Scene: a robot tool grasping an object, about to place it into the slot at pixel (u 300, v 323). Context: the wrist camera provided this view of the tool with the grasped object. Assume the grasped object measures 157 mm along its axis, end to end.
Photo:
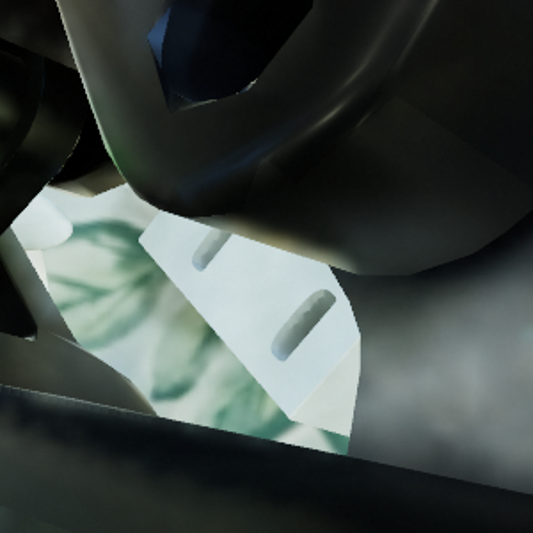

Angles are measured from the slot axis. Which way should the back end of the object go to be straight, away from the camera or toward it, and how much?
Toward the camera, 15 degrees.

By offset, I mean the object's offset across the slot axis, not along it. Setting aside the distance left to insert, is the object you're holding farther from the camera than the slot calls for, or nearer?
Farther

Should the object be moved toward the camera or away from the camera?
toward the camera
